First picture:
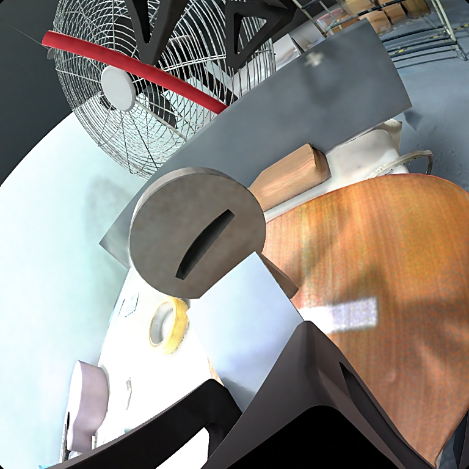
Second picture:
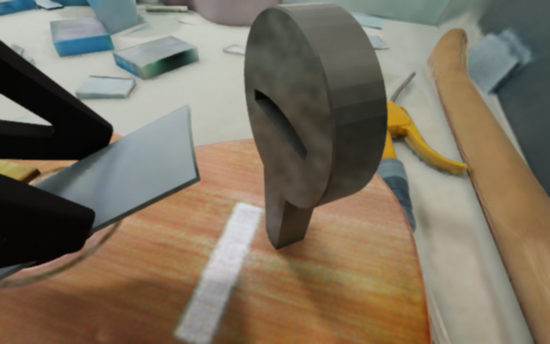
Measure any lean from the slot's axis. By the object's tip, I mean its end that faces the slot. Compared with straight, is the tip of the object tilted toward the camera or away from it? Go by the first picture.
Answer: The tip is tilted 26.4° toward the camera.
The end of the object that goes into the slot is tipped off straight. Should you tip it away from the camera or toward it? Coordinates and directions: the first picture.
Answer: away
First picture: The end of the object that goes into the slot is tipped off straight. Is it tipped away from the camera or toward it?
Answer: toward
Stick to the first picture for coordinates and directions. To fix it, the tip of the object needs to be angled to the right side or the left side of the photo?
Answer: It needs to be angled to the right side.
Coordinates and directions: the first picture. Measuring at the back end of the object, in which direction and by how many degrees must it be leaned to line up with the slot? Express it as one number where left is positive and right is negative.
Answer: +5.8°
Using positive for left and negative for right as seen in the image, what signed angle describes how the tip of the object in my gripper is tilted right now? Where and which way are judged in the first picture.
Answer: 5.8°
